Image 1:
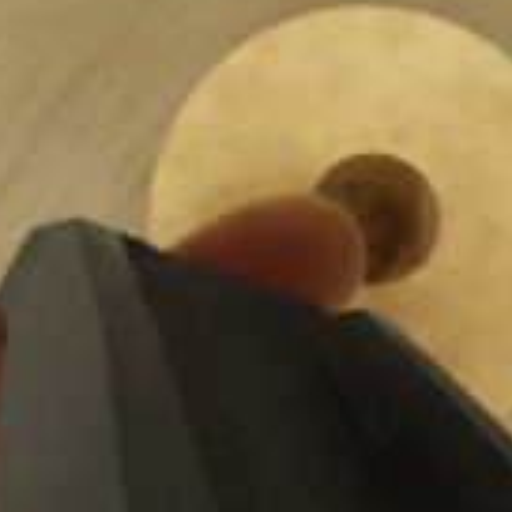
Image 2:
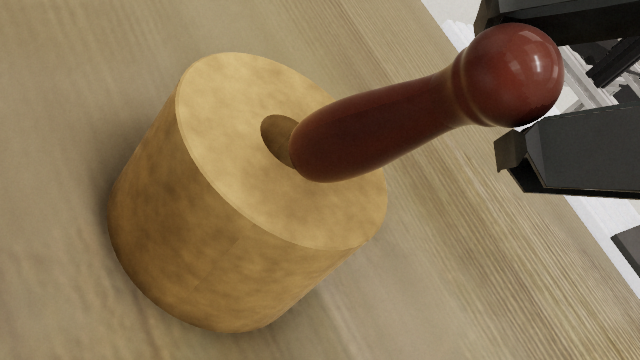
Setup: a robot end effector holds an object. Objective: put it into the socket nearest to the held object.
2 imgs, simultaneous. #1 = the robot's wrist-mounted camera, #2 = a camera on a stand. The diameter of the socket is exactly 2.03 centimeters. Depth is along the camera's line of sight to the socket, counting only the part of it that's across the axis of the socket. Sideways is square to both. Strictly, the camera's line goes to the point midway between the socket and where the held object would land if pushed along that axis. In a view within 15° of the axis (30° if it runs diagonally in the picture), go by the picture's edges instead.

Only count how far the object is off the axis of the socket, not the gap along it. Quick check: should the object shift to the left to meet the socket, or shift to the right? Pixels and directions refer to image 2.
It should shift to the left.

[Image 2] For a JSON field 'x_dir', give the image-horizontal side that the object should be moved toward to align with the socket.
left

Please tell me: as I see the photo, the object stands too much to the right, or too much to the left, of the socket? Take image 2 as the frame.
Too much to the right

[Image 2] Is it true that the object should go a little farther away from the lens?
Yes

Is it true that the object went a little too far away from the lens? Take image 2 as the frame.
No

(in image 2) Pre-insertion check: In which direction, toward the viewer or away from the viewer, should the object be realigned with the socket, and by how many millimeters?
Away from the viewer, 10 mm

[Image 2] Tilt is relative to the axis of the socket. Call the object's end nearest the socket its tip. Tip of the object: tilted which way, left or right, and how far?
14° to the left

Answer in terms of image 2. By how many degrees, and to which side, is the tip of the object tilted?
14° to the left

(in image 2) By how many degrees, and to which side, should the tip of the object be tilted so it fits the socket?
14° to the right

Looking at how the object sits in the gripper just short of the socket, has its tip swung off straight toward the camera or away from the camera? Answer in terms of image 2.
Its tip has swung 23° away from the camera.

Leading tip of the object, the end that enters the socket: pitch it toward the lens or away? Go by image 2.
Toward the lens

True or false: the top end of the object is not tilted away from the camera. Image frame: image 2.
True
